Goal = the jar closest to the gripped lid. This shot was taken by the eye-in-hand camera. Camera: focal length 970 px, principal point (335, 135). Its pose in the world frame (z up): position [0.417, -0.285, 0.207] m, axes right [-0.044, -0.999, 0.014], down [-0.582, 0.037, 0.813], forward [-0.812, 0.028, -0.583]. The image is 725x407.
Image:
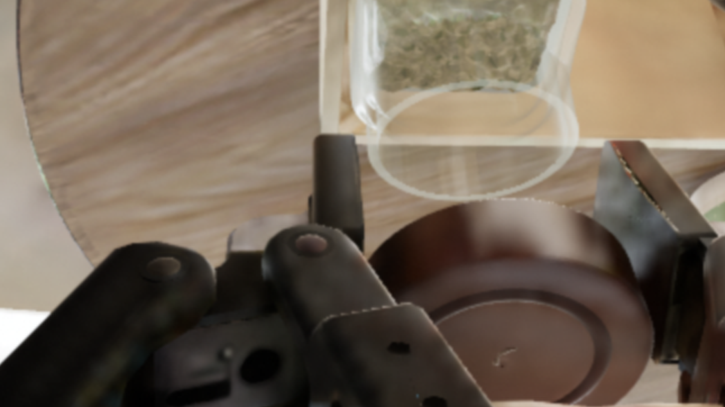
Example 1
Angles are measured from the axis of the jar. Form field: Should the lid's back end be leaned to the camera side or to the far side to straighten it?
The back end should be leaned 16° to the far side.

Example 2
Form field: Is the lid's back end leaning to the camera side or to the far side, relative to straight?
The back end leans 16° to the camera side.

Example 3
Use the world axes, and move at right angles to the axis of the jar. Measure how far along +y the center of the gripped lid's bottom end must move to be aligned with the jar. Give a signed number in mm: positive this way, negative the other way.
-0.4

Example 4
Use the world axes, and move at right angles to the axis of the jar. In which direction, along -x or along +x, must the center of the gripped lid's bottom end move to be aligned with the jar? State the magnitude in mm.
-x, 5.1 mm

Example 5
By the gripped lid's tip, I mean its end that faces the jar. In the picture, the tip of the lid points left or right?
left

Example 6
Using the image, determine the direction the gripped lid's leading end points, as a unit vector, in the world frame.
[-0.28, 0.01, -0.96]

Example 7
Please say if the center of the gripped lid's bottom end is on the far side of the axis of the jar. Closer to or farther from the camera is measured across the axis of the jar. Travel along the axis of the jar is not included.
No

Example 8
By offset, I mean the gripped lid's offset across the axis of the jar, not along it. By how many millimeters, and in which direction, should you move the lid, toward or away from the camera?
5.1 mm away from the camera

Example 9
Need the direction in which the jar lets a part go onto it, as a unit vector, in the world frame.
[0.00, 0.00, -1.00]

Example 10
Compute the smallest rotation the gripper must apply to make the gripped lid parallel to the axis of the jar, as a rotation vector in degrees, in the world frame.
[0, -16, 0]

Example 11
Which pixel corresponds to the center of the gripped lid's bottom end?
(492, 299)

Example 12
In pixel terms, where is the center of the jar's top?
(472, 145)

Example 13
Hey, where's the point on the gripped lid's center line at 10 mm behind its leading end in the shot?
(500, 349)

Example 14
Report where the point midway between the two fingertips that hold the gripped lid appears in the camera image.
(472, 178)

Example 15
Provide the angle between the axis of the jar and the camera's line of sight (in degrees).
56°

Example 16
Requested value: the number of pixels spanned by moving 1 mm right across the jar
5.5

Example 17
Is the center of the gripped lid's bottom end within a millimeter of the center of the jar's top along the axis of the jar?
No

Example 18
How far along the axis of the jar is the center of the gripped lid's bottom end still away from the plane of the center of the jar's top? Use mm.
33.4 mm

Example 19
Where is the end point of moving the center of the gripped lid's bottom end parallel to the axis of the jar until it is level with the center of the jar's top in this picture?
(471, 129)
